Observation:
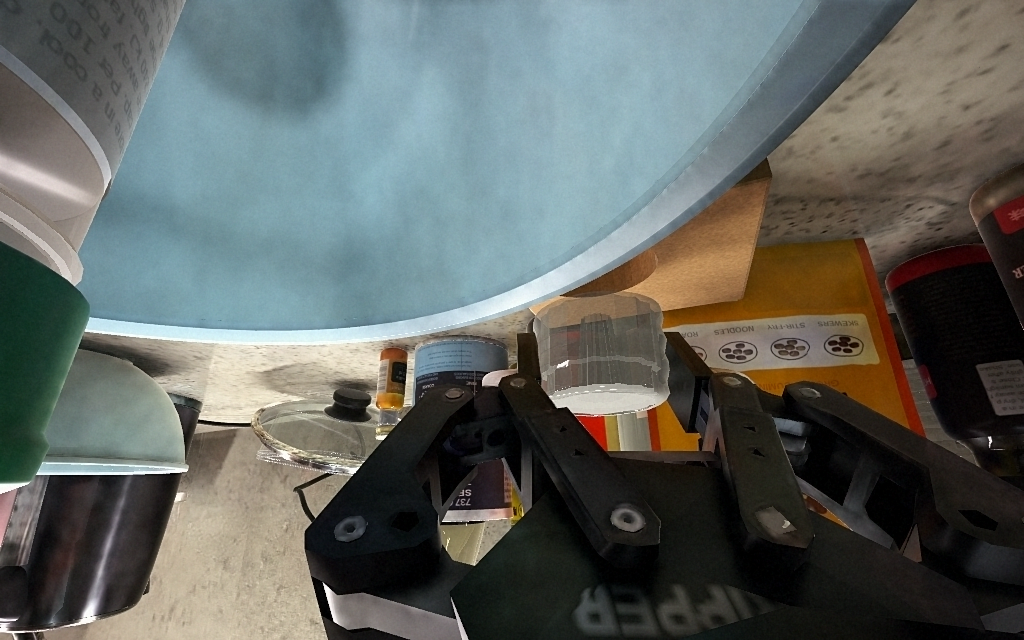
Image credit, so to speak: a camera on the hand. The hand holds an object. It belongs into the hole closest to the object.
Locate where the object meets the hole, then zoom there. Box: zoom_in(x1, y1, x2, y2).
zoom_in(490, 200, 730, 440)
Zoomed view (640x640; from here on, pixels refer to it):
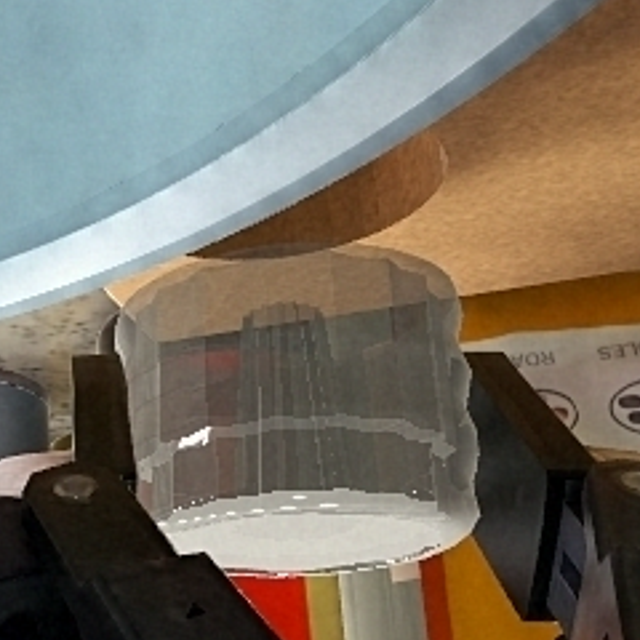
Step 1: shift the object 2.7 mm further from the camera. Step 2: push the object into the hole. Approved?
Not yet. That move goes the wrong way. Swing the object's rear end 2 deg further from the camera, pivoting on its leading end. Shift the object 2.7 mm nearer to the camera. Then slide it straight in.
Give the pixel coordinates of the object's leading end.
(282, 315)
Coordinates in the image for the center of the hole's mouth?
(270, 191)
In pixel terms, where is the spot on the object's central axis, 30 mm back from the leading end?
(299, 512)
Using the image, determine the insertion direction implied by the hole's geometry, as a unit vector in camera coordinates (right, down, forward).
[-0.02, -0.93, 0.37]
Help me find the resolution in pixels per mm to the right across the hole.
6.6
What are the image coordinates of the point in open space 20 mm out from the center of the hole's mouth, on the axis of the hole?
(282, 312)
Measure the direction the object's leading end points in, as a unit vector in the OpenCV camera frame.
[0.00, -0.92, 0.40]
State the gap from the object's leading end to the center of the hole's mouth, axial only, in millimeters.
19.5 mm
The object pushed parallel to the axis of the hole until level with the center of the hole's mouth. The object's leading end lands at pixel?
(271, 199)
